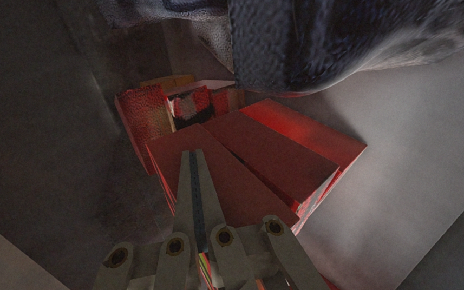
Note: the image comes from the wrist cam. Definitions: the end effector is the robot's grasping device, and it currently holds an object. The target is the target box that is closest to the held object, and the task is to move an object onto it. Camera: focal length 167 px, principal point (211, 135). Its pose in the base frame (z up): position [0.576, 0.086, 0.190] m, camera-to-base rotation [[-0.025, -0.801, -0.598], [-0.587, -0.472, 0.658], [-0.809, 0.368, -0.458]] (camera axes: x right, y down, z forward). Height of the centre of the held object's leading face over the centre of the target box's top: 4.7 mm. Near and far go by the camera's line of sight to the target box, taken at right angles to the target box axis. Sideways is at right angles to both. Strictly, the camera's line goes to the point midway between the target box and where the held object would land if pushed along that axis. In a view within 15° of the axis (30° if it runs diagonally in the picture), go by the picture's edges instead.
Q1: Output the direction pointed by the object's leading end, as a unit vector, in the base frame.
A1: [0.03, -0.05, -1.00]
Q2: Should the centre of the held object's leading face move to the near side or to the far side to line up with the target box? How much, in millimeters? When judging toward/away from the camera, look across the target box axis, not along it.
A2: Can't tell exactly from this view: somewhere between 3.0 mm to the far side and 15.0 mm to the far side. A closer look or another angle would help.
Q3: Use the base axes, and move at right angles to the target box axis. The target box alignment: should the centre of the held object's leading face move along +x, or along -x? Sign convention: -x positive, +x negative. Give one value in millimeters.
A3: 5.0
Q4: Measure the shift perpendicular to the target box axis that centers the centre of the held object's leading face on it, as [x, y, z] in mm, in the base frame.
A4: [-5.0, 3.1, 0.0]
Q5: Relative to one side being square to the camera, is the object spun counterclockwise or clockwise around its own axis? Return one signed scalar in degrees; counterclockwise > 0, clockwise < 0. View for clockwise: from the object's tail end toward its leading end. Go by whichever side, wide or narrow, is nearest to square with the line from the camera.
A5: 23.9
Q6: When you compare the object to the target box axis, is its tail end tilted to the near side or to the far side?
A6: far side
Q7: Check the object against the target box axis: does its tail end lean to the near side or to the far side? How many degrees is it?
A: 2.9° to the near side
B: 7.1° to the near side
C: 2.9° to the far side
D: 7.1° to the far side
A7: C
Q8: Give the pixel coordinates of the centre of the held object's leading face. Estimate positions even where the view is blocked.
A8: (231, 195)
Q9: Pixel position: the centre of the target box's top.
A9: (232, 193)
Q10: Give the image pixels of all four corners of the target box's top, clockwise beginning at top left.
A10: (198, 124), (301, 204), (268, 267), (204, 189)
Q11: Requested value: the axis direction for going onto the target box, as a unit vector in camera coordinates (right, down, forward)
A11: [0.81, -0.37, 0.46]
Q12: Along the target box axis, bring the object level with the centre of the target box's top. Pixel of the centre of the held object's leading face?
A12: (235, 193)
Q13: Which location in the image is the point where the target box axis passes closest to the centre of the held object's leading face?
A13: (229, 196)
